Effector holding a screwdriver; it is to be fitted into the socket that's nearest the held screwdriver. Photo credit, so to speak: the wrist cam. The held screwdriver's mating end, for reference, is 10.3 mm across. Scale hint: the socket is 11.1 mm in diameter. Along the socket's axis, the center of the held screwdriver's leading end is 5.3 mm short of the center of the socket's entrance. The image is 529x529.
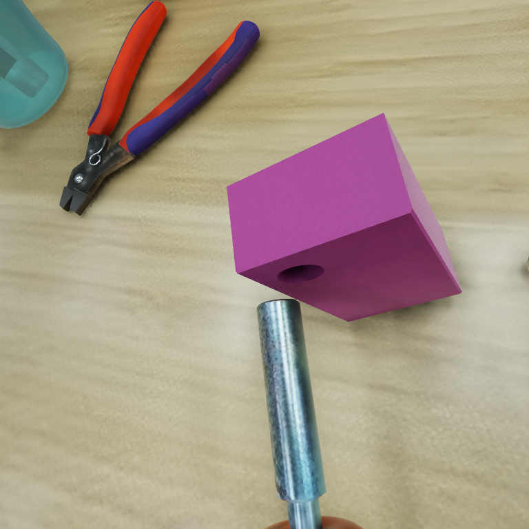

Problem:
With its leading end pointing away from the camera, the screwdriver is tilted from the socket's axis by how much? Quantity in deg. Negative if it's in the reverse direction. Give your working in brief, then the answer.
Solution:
If it were straight, the screwdriver would be seen about 73° from end-on
It's seen about 77° from end-on
Its back end leans 77 - 73 = 4° away from the camera, so its leading end points toward the camera
Answer: -4

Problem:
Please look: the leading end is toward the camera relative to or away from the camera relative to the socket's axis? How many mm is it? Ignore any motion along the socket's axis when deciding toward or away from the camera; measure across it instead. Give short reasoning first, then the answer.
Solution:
Leading end at (277, 303), socket at (300, 274)
Gap along the axis ≈ 5.3 mm
Pushed straight in, it lands at (274, 282)
Its miss has a component of 4.7 px away from the camera
Scale that way ≈ 1.44 px/mm
Offset = 4.7 / 1.44 = 3.3 mm
Answer: 3.3 mm away

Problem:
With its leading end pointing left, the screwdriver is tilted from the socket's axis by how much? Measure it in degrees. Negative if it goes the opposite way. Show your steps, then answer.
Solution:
Leading end at (277, 303)
30 mm back along its center line: (295, 440)
If it were straight, that would be at (297, 441)
The difference has a component of 2.7 px left
At about 4.75 px/mm, that's 2.7 / 4.75 = 0.6 mm
Its back end leans asin(0.6 / 30) = 1° that way, so its leading end points right
Answer: -1

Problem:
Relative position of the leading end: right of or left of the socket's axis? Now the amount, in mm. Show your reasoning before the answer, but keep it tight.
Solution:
Leading end at (277, 303), socket at (300, 274)
Gap along the axis ≈ 5.3 mm
Pushed straight in, it lands at (274, 282)
Its miss has a component of 26.8 px left
Scale that way ≈ 4.23 px/mm
Offset = 26.8 / 4.23 = 6.3 mm
Answer: 6.3 mm left

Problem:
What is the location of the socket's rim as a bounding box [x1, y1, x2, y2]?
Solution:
[276, 264, 324, 282]

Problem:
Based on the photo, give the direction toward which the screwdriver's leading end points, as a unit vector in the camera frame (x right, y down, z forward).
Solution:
[-0.11, -0.94, 0.31]
